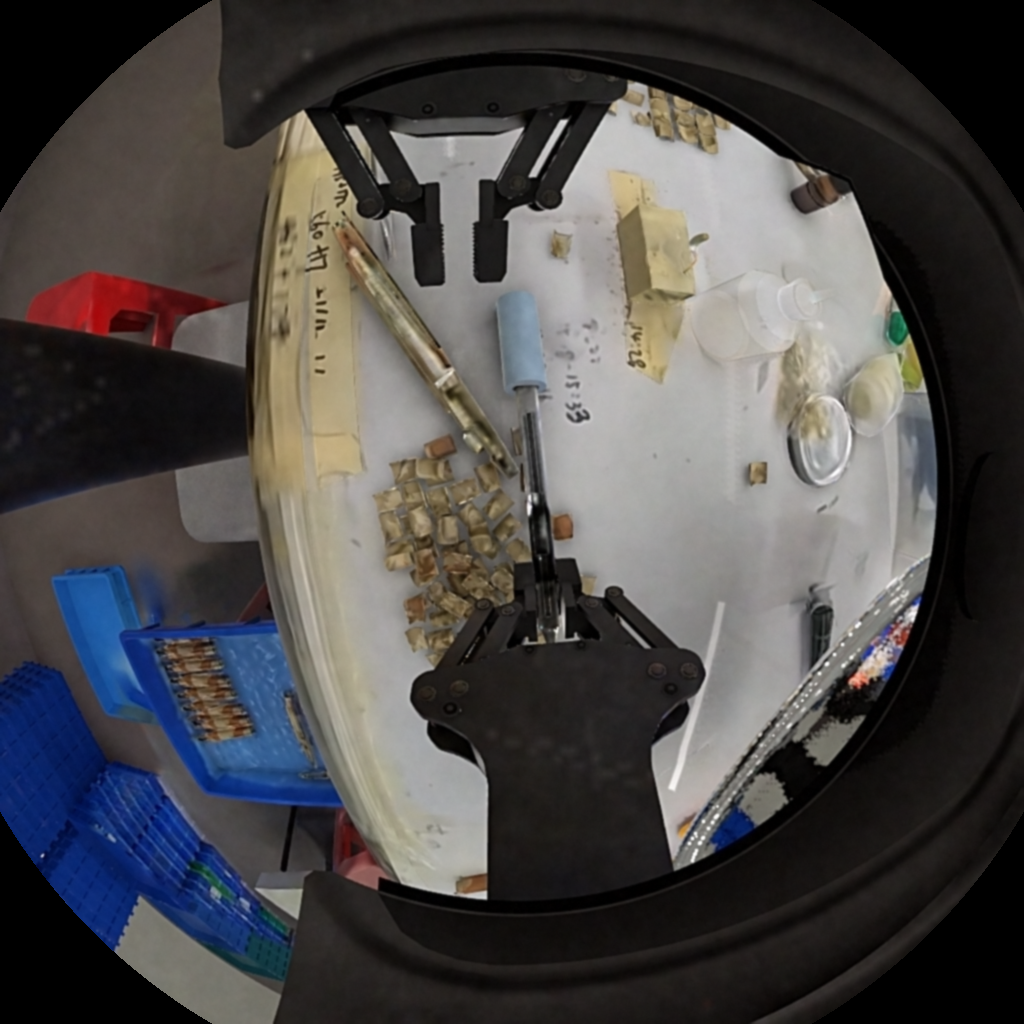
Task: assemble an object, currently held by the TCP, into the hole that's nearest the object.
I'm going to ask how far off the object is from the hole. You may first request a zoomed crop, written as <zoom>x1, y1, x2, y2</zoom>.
<zoom>500, 360, 600, 460</zoom>
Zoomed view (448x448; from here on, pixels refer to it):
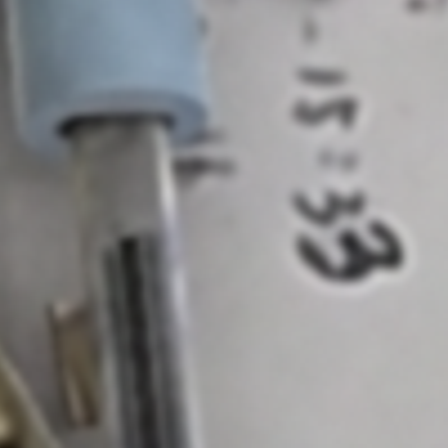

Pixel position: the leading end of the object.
[116, 126]

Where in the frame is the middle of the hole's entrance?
[115, 125]

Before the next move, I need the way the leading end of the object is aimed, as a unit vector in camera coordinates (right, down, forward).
[-0.09, -0.99, 0.08]

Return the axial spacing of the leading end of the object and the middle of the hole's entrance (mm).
1.0

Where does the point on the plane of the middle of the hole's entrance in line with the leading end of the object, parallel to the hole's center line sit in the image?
[116, 117]

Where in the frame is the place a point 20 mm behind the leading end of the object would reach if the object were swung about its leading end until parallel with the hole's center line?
[135, 307]
